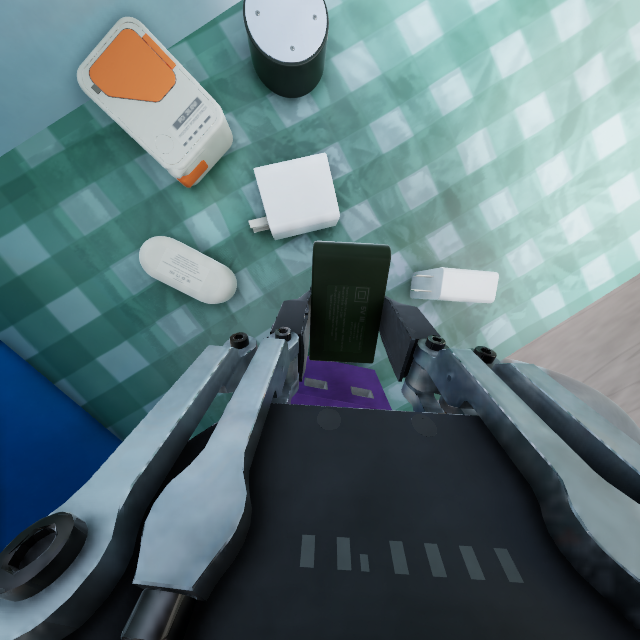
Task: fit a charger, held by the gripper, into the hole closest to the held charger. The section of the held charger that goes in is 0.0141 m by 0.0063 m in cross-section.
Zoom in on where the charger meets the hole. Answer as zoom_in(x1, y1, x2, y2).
zoom_in(260, 270, 410, 420)
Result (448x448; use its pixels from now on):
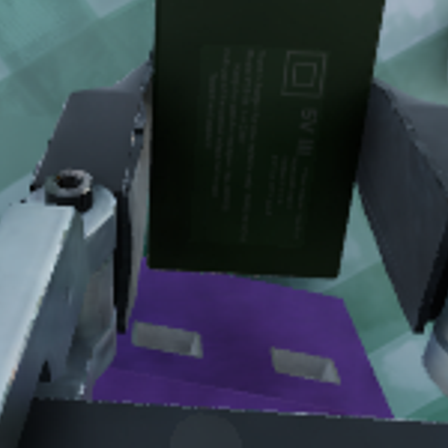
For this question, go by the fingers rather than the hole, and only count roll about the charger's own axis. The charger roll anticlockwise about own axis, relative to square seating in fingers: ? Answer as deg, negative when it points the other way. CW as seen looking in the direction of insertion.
1
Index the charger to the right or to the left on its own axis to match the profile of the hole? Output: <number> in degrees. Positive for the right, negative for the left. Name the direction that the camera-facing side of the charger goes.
3
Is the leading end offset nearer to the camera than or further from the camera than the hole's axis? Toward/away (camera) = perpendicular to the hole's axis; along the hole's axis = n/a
further
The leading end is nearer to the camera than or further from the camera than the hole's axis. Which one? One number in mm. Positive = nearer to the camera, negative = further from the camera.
-2.0
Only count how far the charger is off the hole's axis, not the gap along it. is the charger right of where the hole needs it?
yes
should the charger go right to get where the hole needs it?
no
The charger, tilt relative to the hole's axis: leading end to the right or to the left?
right
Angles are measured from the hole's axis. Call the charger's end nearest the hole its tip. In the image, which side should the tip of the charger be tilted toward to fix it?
Left
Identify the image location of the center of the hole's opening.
[167, 338]
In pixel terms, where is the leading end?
[228, 269]
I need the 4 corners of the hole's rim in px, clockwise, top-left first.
[137, 322], [196, 334], [198, 355], [136, 344]
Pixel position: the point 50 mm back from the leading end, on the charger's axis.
[246, 66]
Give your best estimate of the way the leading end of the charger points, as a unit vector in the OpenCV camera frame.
[-0.05, 0.93, 0.37]
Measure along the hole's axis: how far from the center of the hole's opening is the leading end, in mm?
24.3 mm
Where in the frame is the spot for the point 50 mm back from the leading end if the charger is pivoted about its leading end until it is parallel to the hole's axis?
[297, 76]
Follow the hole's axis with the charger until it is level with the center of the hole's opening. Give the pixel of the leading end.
[200, 346]
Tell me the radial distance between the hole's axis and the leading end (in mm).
8.9 mm
